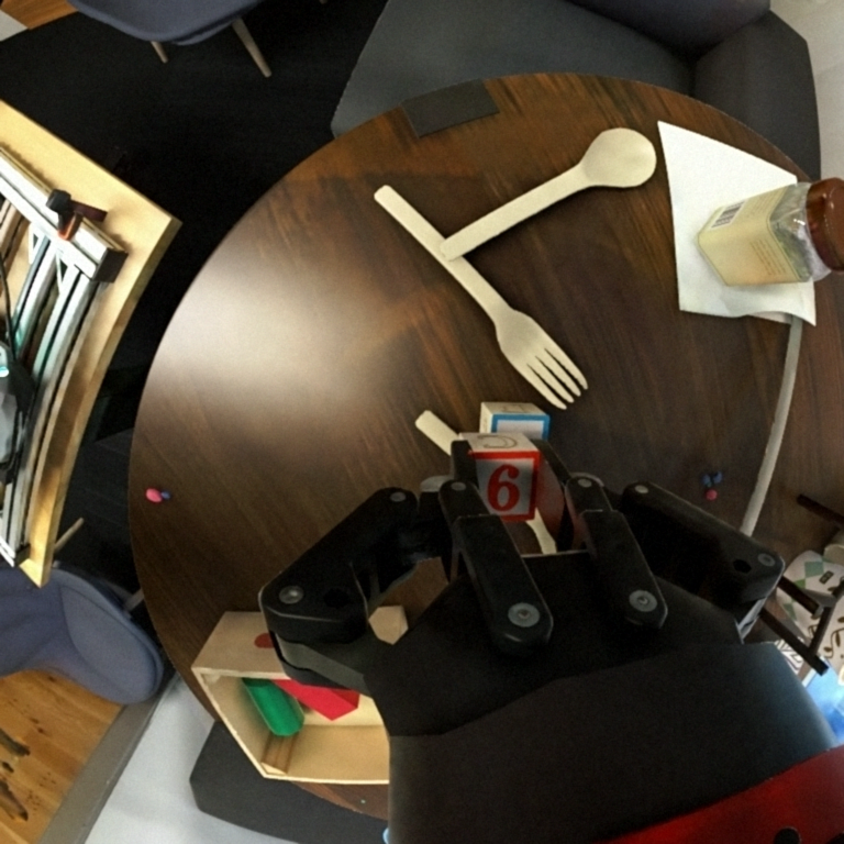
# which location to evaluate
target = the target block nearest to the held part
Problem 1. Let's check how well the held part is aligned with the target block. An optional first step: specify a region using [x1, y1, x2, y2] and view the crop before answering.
[380, 330, 620, 570]
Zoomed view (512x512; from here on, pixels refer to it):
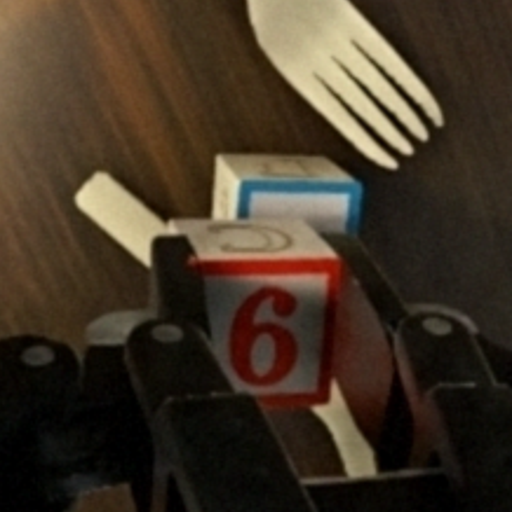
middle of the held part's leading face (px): (233, 285)
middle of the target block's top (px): (295, 242)
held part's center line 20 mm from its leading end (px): (249, 317)
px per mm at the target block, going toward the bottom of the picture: 4.3
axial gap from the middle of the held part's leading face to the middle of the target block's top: 11.6 mm
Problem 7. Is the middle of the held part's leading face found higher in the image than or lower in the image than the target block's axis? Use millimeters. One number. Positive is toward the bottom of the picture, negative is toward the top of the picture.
6.2
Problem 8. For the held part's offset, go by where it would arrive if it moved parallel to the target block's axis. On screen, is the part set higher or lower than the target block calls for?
lower
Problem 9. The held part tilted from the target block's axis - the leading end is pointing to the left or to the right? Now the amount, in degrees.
0.2 deg right
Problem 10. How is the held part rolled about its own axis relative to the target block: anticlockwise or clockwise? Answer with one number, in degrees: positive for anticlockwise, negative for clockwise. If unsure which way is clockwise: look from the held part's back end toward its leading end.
0.8
